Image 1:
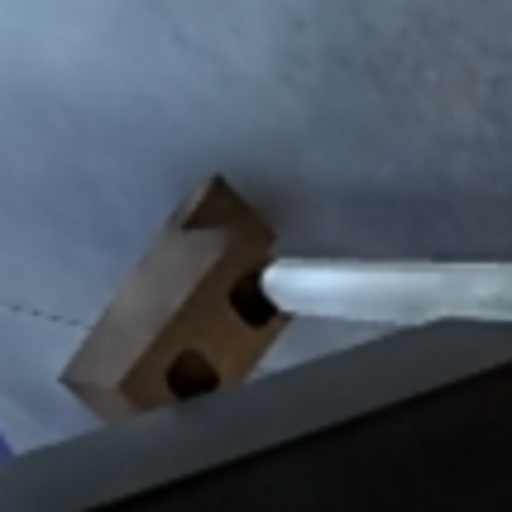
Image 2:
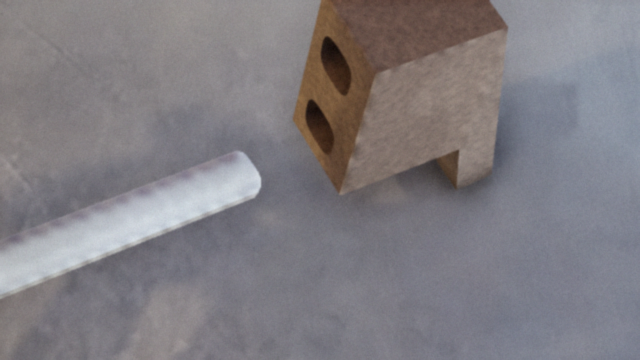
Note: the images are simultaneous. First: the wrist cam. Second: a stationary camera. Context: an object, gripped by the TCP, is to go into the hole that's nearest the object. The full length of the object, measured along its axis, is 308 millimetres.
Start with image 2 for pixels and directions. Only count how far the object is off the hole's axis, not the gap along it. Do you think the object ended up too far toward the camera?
Yes

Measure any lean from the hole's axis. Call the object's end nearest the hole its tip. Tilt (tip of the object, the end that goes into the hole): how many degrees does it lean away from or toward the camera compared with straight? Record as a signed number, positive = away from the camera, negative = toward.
7°

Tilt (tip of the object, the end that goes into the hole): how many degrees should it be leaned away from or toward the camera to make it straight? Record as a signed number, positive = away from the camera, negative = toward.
-7°

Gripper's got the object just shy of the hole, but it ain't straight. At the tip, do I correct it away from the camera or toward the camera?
Toward

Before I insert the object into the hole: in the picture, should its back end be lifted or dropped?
Lifted

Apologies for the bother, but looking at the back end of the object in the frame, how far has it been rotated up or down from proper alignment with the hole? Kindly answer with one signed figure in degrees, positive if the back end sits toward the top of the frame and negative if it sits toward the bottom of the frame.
-2°

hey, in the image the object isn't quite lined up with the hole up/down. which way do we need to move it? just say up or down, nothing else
up

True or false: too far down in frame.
True
